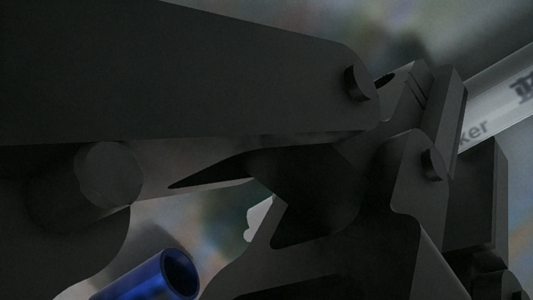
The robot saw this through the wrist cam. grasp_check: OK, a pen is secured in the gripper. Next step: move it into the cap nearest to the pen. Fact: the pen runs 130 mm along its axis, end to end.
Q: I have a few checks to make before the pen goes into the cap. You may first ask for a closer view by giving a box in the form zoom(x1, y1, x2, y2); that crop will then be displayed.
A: zoom(160, 170, 290, 300)
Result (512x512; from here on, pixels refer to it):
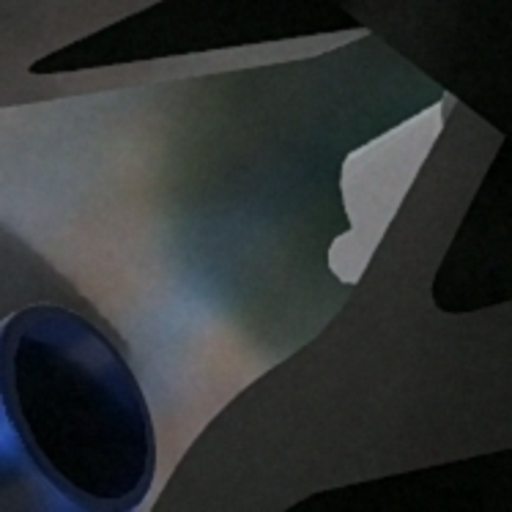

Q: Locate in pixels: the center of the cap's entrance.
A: (82,406)

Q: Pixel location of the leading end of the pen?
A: (333,269)

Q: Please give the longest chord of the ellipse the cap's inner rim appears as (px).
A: 195

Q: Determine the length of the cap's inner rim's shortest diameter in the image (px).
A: 111

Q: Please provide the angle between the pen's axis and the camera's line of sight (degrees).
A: 64

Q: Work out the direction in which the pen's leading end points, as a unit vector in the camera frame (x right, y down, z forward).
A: [-0.81, 0.50, 0.31]

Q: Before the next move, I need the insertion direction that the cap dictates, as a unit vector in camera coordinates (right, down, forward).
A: [-0.80, 0.51, 0.31]

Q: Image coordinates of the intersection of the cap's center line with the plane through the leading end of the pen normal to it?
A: (327,265)

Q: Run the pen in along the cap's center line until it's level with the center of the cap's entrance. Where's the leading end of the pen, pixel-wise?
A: (90,409)

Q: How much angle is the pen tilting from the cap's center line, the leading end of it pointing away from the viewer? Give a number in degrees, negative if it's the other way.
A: 0

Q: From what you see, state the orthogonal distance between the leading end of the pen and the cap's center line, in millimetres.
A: 0.8
